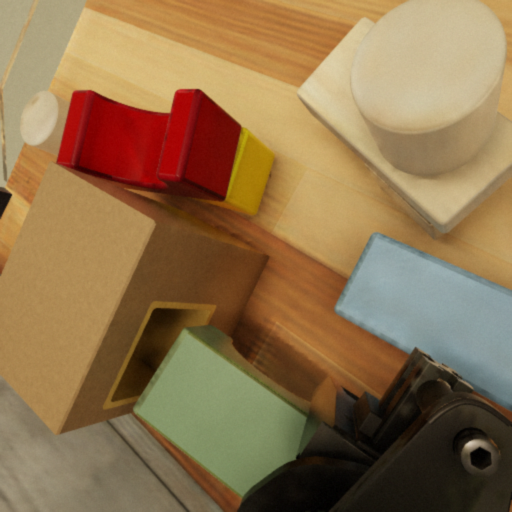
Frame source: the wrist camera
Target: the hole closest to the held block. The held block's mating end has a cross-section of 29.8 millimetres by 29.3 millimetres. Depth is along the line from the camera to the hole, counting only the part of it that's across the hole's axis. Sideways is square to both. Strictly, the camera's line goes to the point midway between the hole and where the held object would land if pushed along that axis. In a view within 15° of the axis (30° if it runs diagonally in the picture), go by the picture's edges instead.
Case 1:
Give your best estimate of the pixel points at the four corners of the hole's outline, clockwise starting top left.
(154, 307), (211, 309), (174, 386), (109, 402)

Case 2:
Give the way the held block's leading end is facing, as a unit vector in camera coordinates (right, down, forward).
[-0.82, -0.52, 0.23]

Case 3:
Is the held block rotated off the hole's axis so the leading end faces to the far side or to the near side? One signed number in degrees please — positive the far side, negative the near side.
-14

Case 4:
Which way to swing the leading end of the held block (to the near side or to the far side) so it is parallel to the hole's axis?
Far side

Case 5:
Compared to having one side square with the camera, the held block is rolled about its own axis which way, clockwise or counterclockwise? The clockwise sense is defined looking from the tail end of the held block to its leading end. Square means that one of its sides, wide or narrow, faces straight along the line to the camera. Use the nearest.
Counterclockwise

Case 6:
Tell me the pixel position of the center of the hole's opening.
(165, 351)

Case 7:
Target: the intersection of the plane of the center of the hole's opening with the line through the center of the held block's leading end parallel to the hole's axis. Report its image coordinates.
(163, 354)

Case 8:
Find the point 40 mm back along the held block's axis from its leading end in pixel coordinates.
(274, 436)

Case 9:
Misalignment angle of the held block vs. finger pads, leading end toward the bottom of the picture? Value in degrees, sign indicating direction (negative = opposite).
0

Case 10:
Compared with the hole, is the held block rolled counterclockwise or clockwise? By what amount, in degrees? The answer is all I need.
Clockwise, 7°

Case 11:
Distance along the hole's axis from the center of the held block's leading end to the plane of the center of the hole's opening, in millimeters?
5.0 mm

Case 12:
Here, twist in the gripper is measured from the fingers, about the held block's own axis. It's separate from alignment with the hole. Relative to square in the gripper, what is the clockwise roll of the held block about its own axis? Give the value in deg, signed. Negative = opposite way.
8

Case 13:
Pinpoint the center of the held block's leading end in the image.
(174, 362)
